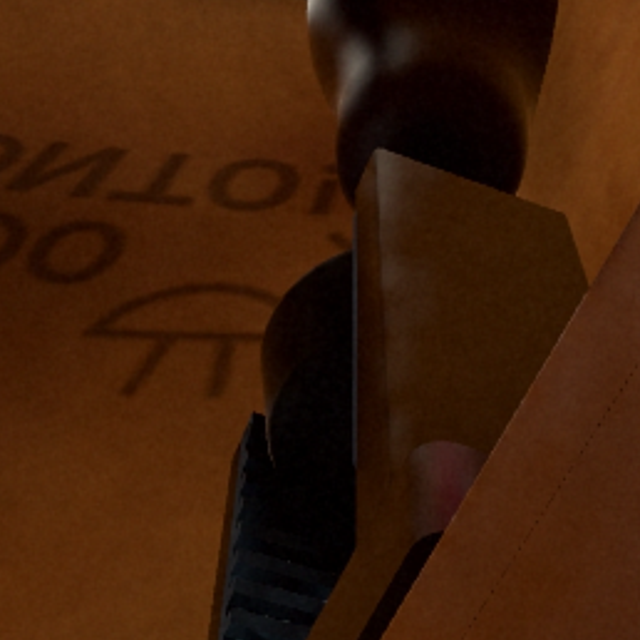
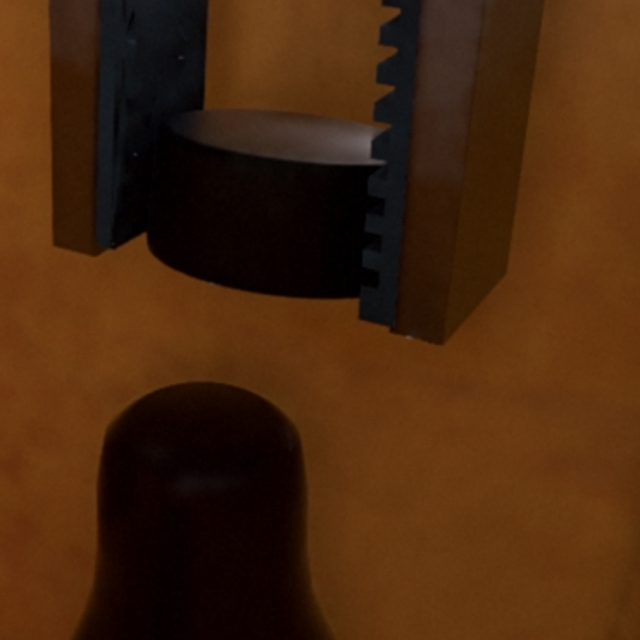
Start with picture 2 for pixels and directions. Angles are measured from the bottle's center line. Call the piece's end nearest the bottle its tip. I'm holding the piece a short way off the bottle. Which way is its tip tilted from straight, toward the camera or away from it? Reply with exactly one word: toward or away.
toward

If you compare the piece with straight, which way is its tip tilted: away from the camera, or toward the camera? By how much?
Toward the camera, 12.2 degrees

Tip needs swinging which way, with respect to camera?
Away from the camera.

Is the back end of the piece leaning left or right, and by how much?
Right, 5.6°

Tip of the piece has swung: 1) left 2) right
1

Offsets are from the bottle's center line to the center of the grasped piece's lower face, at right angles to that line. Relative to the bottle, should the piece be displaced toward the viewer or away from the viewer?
Away from the viewer

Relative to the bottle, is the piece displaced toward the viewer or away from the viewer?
Toward the viewer

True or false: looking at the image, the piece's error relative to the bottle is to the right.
True

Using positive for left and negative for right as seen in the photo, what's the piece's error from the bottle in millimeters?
-9.3 mm
